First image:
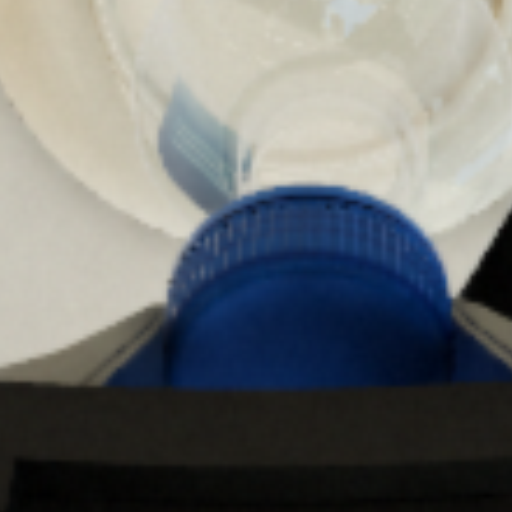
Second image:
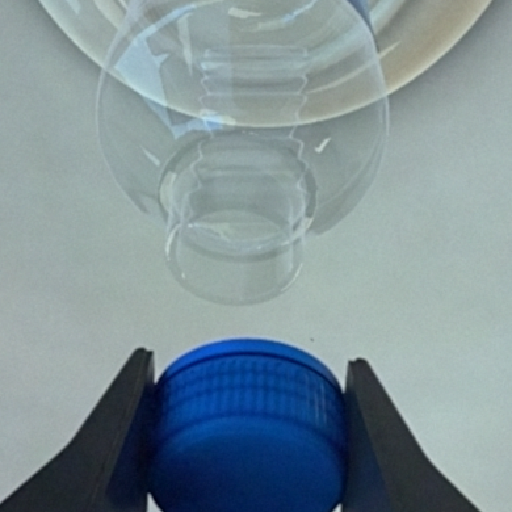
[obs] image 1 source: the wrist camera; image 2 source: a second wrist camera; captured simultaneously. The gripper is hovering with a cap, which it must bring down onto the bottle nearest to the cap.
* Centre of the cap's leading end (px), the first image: [308, 298]
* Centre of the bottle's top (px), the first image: [331, 193]
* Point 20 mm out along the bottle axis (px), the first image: [337, 253]
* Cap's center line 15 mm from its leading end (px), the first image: [307, 372]
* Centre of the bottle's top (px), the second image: [234, 258]
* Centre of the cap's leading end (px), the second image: [247, 409]
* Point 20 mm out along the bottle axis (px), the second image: [228, 337]
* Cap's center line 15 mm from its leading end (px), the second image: [247, 482]
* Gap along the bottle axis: 34.7 mm
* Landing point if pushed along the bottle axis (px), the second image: [254, 262]
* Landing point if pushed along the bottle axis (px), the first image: [303, 188]

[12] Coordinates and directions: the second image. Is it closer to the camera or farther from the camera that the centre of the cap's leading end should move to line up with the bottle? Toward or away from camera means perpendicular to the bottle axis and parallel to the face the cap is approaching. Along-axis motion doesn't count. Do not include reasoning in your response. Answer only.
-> Closer

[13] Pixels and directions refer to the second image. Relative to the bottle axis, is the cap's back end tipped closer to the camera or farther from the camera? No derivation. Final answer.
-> Closer

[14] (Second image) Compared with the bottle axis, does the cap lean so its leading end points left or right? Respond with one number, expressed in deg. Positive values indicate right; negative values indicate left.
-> -1

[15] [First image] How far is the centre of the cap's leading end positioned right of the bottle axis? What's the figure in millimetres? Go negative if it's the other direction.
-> -3.8

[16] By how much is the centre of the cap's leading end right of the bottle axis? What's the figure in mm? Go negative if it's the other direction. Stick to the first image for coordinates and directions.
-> -3.8
